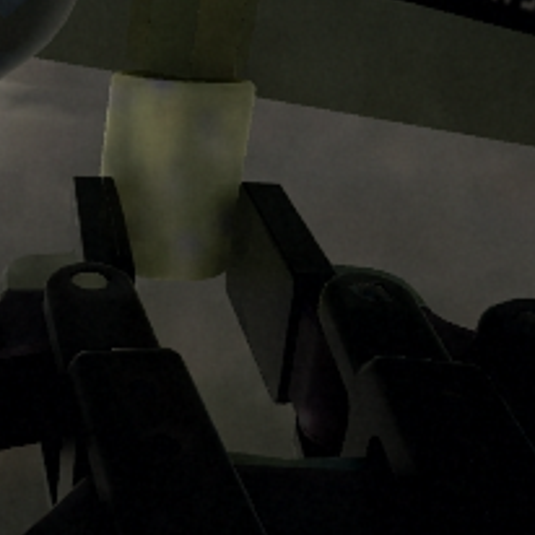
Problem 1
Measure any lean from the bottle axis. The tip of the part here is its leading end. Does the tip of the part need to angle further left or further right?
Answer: Further right
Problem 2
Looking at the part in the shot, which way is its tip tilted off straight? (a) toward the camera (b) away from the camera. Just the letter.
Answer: b
